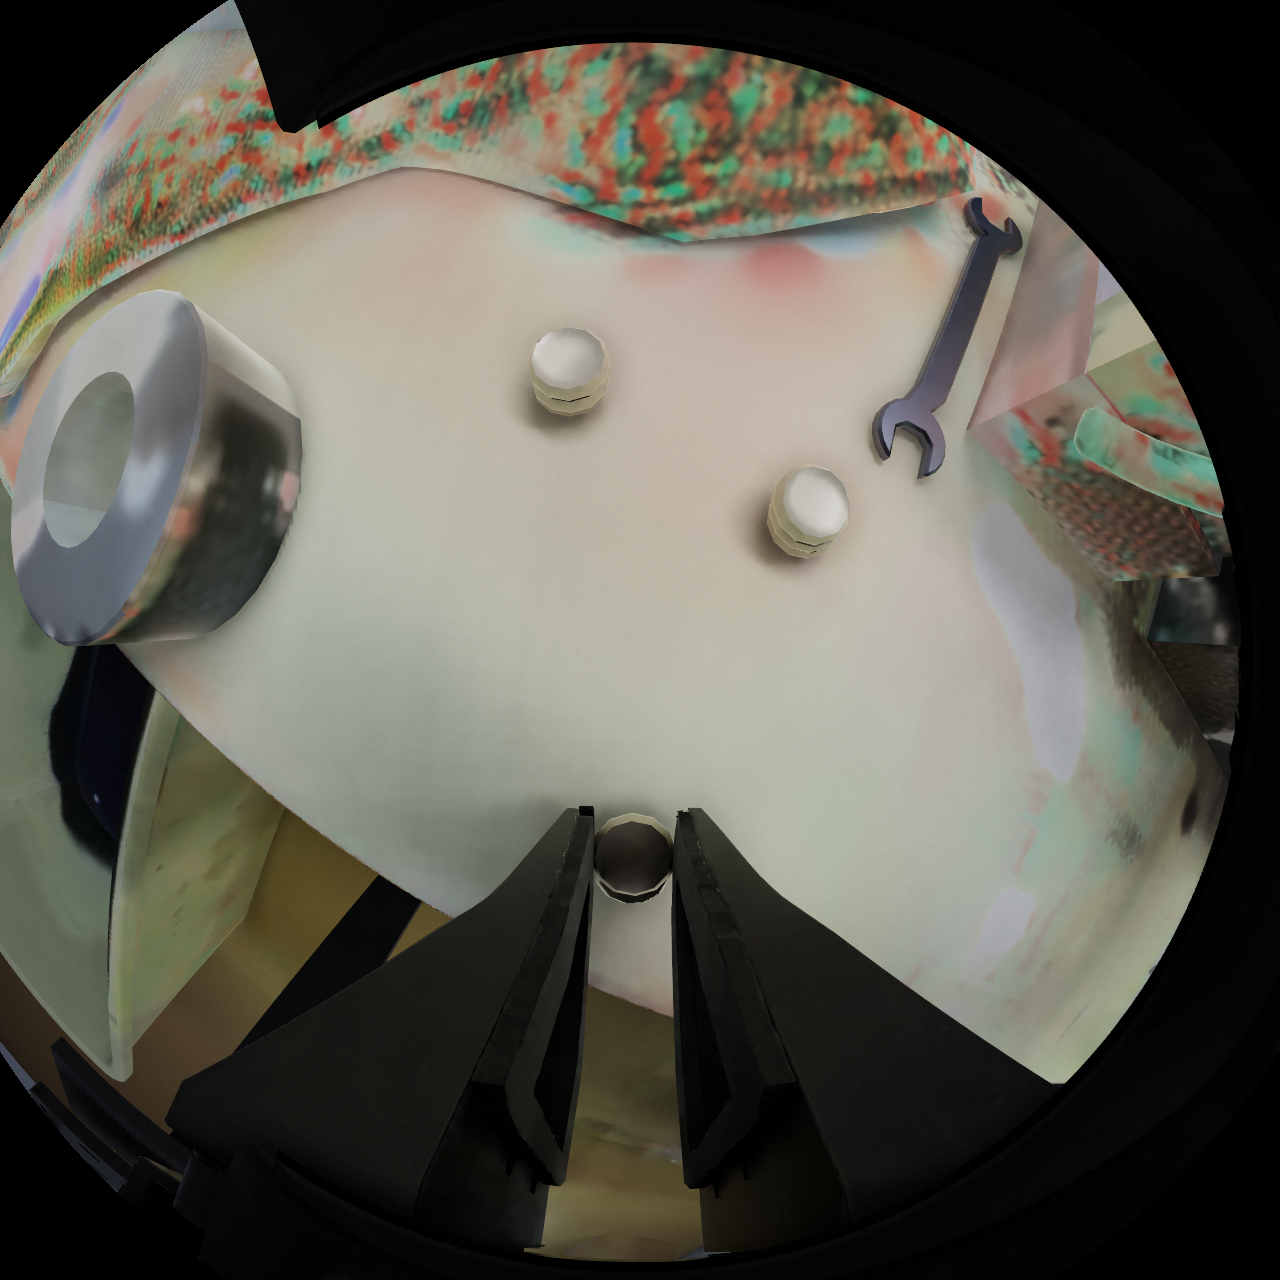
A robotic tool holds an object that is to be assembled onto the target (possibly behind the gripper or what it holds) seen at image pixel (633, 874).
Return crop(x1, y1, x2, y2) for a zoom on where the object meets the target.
crop(510, 750, 760, 1000)
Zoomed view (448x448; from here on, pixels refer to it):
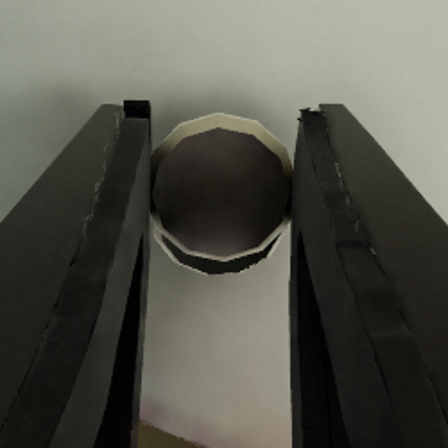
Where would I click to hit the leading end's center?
(220,183)
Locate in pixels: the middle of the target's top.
(221,223)
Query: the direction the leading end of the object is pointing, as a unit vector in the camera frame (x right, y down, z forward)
[-0.02, 0.16, 0.99]
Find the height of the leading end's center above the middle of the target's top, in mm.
4.4 mm
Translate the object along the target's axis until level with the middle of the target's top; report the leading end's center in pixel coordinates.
(218,167)
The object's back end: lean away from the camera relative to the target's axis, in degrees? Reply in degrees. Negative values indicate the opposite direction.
-11.7
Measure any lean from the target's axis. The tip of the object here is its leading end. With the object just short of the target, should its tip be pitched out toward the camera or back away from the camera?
Out toward the camera
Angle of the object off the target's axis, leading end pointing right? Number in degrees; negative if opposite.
1.8
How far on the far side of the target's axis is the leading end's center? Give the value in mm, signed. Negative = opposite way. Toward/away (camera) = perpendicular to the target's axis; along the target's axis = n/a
-7.4
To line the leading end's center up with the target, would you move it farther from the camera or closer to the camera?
farther
